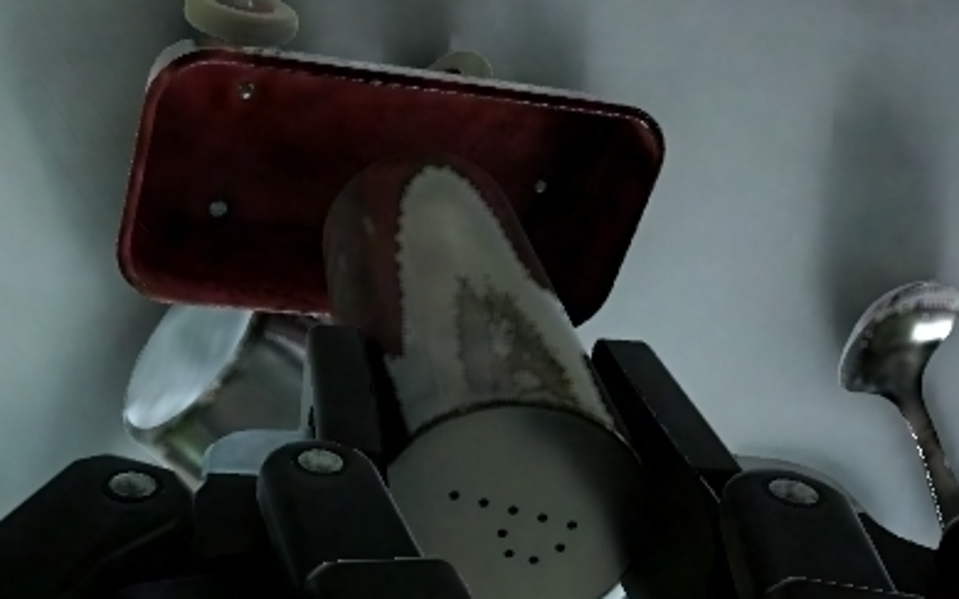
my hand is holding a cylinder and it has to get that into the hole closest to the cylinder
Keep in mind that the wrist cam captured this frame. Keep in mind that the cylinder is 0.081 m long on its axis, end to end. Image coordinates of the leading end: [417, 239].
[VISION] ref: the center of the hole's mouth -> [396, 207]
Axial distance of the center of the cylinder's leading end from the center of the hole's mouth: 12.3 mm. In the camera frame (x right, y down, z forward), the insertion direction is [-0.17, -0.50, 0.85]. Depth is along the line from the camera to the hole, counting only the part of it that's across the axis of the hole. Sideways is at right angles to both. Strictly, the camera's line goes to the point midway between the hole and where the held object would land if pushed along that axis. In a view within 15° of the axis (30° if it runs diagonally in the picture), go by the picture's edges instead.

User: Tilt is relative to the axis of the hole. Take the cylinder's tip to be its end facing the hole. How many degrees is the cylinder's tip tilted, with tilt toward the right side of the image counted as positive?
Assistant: 7°
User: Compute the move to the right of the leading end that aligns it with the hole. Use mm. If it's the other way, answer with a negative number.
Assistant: 0.3
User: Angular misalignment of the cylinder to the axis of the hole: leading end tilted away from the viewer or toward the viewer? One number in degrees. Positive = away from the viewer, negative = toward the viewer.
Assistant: 11
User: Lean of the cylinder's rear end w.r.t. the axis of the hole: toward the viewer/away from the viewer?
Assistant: toward
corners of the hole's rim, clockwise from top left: [165, 56], [671, 124], [586, 332], [120, 291]
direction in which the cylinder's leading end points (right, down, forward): [0.05, -0.44, 0.90]
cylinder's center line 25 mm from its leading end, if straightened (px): [470, 313]
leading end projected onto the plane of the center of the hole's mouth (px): [394, 208]
